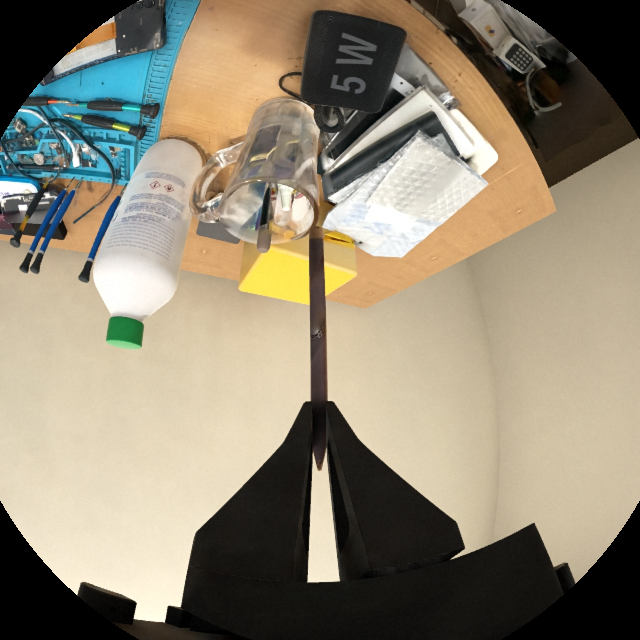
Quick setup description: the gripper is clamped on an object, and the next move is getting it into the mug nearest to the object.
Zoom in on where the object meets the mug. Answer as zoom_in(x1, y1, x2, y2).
zoom_in(160, 40, 480, 360)
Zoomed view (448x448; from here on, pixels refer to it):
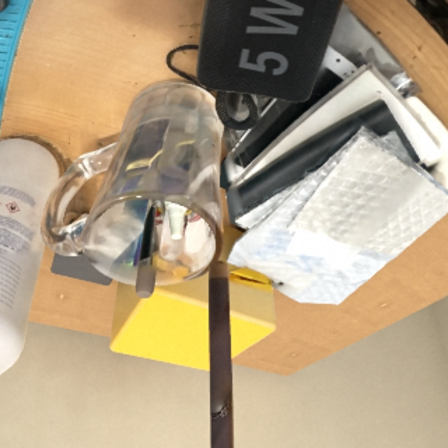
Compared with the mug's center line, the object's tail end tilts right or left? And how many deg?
Left, 0.3°
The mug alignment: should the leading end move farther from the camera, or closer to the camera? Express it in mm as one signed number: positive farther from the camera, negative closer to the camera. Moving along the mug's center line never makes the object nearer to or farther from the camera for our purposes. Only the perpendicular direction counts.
23.5
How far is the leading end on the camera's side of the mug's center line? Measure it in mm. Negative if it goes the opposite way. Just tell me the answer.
23.5
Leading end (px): (218, 264)
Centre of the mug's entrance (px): (151, 247)
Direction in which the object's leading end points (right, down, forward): [-0.02, -0.95, 0.31]
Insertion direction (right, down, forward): [-0.03, -0.94, 0.33]
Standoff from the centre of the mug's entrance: 29.3 mm
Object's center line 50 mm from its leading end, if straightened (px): (221, 379)
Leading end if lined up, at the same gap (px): (145, 294)
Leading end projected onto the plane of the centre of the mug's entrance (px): (217, 216)
